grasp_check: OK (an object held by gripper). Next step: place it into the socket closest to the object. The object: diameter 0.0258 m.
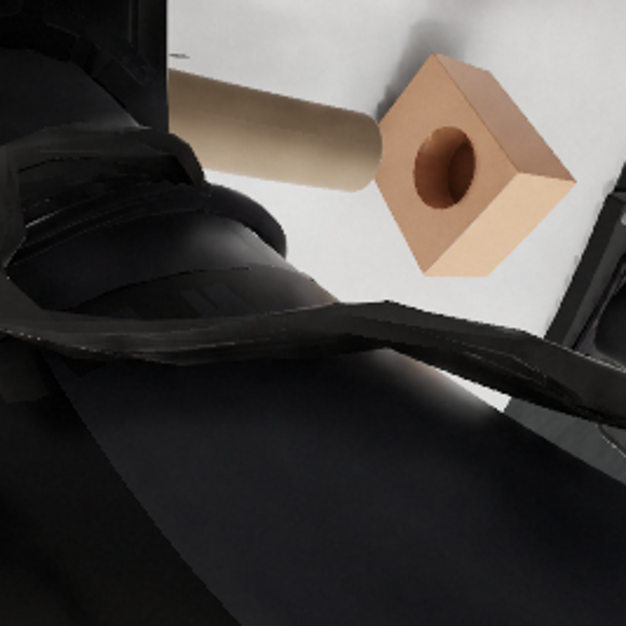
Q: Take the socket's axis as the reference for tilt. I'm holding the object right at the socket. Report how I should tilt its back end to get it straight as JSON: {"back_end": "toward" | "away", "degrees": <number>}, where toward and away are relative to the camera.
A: {"back_end": "toward", "degrees": 5}
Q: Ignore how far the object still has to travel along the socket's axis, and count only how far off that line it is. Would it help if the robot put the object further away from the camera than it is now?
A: No
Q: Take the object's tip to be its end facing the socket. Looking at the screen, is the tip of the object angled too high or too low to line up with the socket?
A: Too high
